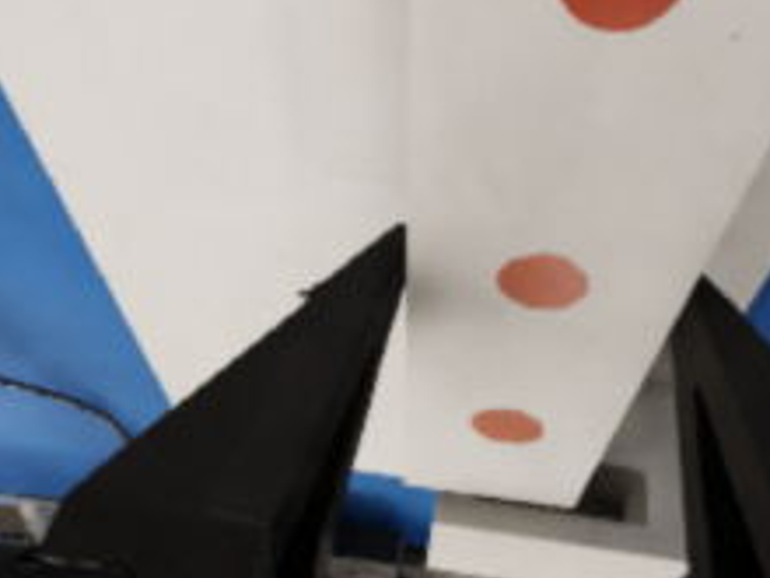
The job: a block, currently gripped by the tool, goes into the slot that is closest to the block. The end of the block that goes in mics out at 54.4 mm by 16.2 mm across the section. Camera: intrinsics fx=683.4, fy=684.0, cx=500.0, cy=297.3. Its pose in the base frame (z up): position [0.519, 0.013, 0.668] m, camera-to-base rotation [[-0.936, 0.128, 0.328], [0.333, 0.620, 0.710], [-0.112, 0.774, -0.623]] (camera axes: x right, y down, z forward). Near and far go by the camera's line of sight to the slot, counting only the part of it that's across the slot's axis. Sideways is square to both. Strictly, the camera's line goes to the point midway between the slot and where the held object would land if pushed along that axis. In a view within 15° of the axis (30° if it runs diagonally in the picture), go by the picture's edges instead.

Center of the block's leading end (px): (491, 473)

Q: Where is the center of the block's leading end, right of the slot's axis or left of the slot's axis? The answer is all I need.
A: Left

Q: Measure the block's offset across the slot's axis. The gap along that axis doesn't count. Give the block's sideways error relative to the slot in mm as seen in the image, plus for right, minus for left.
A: -22.6 mm
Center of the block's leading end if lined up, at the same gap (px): (563, 480)

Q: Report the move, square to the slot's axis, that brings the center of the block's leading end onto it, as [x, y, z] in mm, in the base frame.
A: [-21.2, 10.8, -1.5]
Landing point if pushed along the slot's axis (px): (490, 476)
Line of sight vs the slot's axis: 26 degrees
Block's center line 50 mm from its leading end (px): (511, 397)

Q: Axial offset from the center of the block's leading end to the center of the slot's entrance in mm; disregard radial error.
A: Can't tell exactly from this far: roughly 0 to 17 mm. A closer look would help.
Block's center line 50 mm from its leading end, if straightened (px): (513, 396)

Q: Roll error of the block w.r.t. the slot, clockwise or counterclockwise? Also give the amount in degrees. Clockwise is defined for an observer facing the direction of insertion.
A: Counterclockwise, 1 degree
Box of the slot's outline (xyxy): [472, 443, 647, 526]
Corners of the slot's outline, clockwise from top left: (479, 443), (646, 470), (647, 526), (472, 498)

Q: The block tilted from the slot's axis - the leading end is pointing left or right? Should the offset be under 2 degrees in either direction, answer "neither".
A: neither

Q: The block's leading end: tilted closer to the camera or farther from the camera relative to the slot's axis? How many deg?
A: Farther, 1 degree

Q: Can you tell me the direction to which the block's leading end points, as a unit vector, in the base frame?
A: [0.44, 0.90, -0.01]
